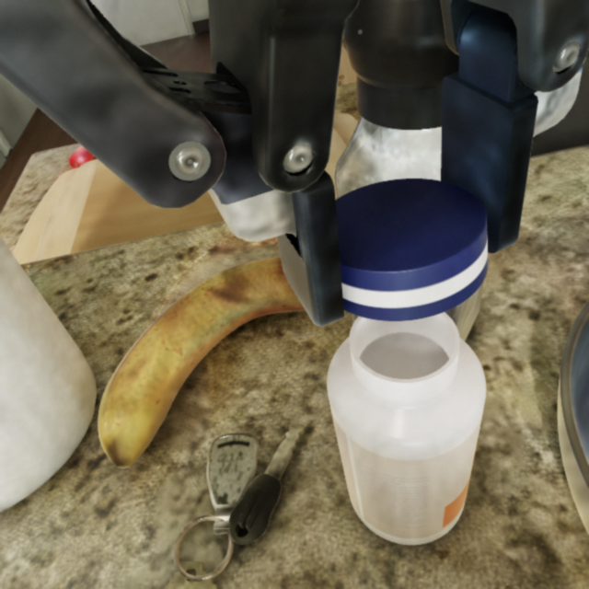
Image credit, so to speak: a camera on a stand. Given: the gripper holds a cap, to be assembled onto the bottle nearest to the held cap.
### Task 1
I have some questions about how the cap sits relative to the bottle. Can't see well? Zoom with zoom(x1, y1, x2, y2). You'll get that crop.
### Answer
zoom(180, 160, 490, 470)
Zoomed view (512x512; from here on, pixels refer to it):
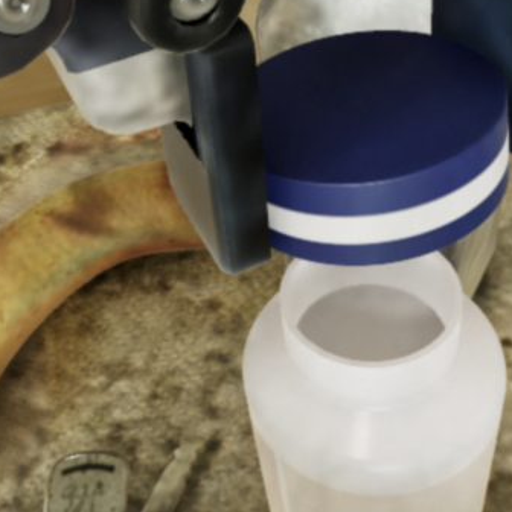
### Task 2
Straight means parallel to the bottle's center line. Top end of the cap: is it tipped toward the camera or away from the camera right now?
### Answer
away
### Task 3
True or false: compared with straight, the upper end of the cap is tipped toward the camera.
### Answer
False
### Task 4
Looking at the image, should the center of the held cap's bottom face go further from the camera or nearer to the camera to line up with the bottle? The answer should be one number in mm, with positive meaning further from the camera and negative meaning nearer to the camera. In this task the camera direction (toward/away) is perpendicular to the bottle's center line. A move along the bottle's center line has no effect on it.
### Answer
3
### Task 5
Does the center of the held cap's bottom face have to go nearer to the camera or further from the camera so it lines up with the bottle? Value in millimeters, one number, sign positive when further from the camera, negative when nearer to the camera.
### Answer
3
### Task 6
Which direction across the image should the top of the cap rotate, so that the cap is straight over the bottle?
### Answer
Right
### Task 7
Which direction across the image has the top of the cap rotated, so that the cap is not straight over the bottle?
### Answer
Left
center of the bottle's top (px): (368, 292)
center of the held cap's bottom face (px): (363, 174)
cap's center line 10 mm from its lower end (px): (358, 118)
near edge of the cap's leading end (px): (364, 268)
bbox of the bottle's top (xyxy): [280, 228, 463, 367]
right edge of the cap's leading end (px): (508, 164)
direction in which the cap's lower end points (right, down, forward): [0.21, 0.76, 0.62]
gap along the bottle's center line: 31 mm
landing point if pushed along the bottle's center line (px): (366, 304)
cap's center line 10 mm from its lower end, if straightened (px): (362, 121)
